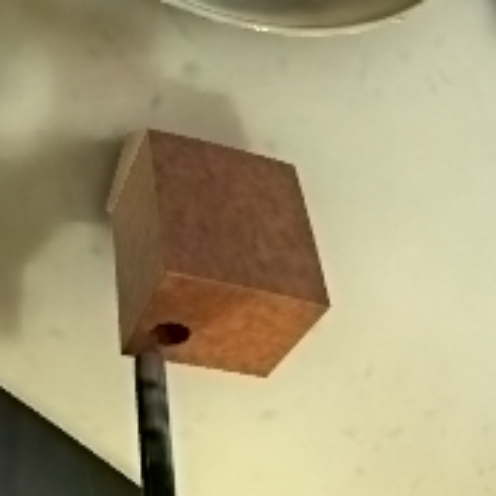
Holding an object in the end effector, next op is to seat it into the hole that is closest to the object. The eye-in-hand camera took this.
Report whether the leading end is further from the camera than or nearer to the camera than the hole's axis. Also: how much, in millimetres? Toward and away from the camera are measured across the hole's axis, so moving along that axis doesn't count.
further, 4.1 mm
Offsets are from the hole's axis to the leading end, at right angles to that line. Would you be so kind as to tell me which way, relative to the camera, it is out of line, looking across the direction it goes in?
Away from the camera
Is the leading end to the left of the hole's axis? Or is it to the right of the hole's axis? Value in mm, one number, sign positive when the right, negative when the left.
-6.1
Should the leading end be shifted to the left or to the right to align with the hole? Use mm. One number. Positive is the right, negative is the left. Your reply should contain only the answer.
6.1
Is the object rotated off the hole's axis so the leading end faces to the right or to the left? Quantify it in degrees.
left, 1°
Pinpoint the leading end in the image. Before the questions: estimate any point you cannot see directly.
(148, 355)
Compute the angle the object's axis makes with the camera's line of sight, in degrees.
57°
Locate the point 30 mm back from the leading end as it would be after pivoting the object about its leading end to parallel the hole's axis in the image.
(155, 454)
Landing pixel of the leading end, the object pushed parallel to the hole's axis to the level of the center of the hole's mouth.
(147, 344)
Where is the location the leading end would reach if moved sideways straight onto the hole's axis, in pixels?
(170, 346)
